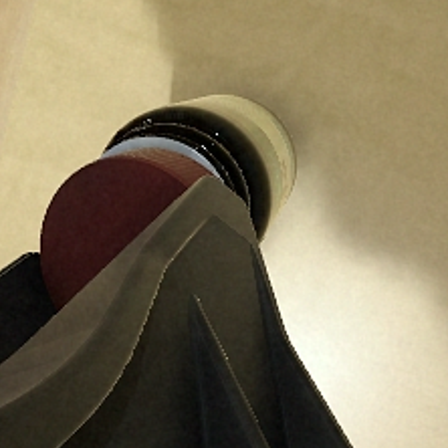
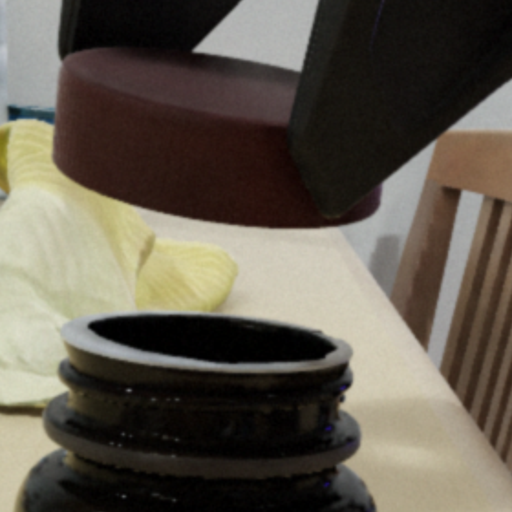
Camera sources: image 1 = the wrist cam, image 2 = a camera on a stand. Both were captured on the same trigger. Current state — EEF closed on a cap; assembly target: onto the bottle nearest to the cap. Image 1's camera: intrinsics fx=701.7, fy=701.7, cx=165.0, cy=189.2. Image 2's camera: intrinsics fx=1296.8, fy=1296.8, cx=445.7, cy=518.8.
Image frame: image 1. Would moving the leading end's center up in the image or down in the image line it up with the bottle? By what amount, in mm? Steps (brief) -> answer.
Leading end at x=155, y=250, bottle at x=152, y=217
Gap along the axis ≈ 18.8 mm
Pushed straight on, it lands at x=180, y=228
Its miss has a component of 9.7 px down in the image
Scale that way ≈ 4.36 px/mm
Offset = 9.7 / 4.36 = 2.2 mm
Final answer: up, 2.2 mm

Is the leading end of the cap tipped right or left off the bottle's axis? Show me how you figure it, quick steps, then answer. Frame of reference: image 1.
Leading end at x=155, y=250
10 mm back along its center line: x=130, y=263
If it were straight, that would be at x=139, y=264
The difference has a component of 9.6 px left
At about 5.17 px/mm, that's 9.6 / 5.17 = 1.9 mm
Its back end leans asin(1.9 / 10) = 11° that way, so its leading end points right
Final answer: right

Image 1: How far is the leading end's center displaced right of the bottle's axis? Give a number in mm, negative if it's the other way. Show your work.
Leading end at x=155, y=250, bottle at x=152, y=217
Gap along the axis ≈ 18.8 mm
Pushed straight on, it lands at x=180, y=228
Its miss has a component of 27.6 px right
Scale that way ≈ 4.31 px/mm
Offset = 27.6 / 4.31 = 6.4 mm
Final answer: 6.4
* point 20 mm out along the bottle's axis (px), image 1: x=122, y=238
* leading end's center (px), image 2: x=220, y=178
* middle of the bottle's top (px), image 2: x=210, y=335
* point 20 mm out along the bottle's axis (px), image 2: x=218, y=171
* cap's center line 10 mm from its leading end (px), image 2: x=228, y=97
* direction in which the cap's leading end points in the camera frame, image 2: [-0.18, 0.87, 0.45]
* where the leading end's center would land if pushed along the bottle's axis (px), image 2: x=212, y=326

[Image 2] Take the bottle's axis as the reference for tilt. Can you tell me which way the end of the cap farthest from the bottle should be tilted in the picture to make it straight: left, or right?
Left

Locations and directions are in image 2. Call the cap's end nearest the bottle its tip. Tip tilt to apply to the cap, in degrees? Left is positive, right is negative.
-3°
